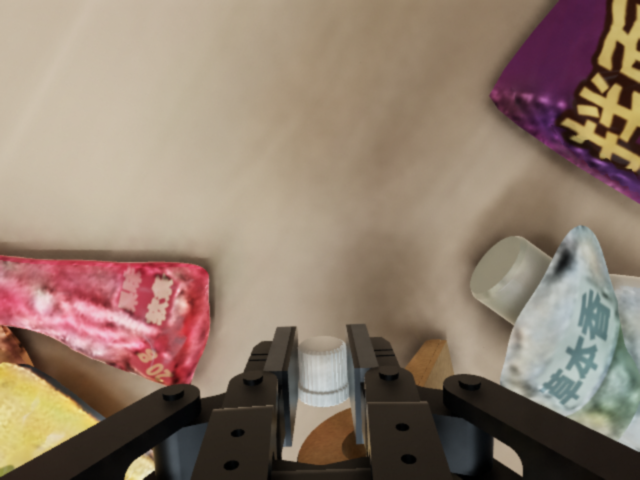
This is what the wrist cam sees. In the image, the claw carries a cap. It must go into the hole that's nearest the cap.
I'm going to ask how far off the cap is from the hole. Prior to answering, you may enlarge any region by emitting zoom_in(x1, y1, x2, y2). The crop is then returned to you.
zoom_in(200, 240, 440, 480)
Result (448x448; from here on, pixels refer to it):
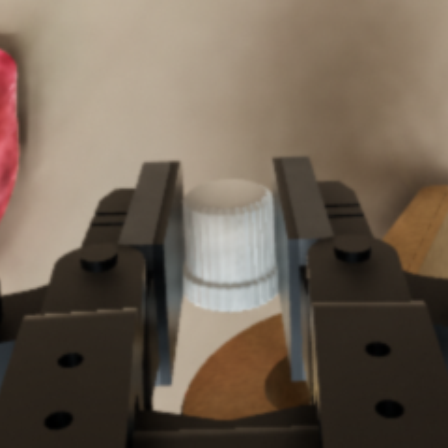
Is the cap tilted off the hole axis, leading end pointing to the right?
No
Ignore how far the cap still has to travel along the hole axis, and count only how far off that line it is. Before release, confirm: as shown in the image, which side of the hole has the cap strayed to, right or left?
Left
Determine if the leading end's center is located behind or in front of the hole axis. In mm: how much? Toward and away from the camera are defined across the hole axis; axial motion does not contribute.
In front, 3.0 mm
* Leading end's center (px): [231, 288]
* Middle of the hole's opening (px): [321, 376]
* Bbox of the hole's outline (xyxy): [264, 341, 378, 416]
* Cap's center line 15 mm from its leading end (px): [228, 209]
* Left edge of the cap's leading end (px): [180, 292]
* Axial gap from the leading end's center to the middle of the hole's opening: 23.1 mm
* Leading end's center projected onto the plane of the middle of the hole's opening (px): [262, 403]
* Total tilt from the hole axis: 12.2°
